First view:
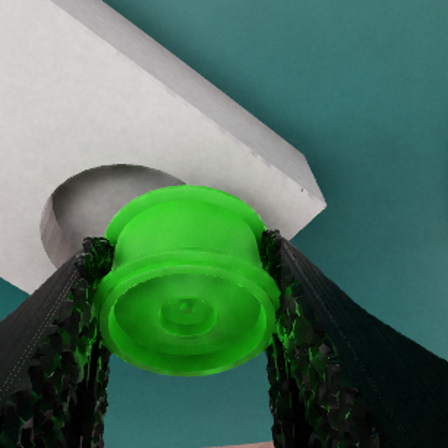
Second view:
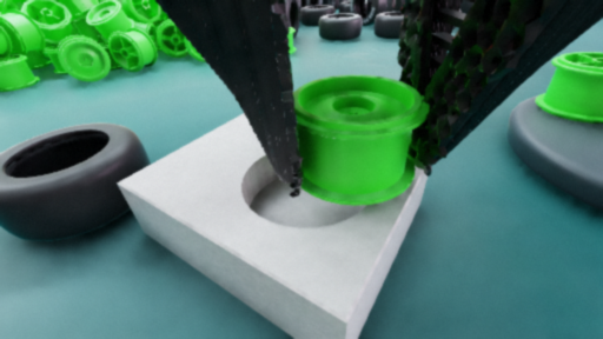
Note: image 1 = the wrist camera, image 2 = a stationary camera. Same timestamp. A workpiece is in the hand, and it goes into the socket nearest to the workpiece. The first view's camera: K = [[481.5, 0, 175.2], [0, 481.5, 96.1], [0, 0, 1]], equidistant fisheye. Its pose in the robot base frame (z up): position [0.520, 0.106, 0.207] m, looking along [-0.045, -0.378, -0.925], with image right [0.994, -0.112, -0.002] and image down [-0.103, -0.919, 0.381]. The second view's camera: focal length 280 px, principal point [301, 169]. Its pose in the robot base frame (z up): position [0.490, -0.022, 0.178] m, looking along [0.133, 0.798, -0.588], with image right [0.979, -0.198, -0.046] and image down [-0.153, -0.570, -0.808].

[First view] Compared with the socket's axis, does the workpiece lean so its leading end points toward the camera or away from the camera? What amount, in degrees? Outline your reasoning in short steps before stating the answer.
If it were straight, the workpiece would be seen about 41° from end-on
It's seen about 41° from end-on
Its rear end leans 41 - 41 = 0°
=> 0°

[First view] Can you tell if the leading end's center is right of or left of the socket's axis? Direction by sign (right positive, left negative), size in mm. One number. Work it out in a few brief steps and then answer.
Leading end at [186, 249], socket at [127, 241]
Gap along the axis ≈ 2.4 mm
Pushed straight in, it lands at [186, 242]
Its miss has a component of 58.4 px right
Scale that way ≈ 4.72 px/mm
Offset = 58.4 / 4.72 = 12.4 mm
=> +12.4
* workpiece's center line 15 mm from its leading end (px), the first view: [187, 301]
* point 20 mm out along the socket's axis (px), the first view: [119, 309]
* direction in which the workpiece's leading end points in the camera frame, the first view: [0.01, -0.38, 0.92]
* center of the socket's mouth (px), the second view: [307, 178]
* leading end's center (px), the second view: [350, 167]
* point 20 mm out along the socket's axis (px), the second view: [304, 114]
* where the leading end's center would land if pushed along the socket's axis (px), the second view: [349, 174]

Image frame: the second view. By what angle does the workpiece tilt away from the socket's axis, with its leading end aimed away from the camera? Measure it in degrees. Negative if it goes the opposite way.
0

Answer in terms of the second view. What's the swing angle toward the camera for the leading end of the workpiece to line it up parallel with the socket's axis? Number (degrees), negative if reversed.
0
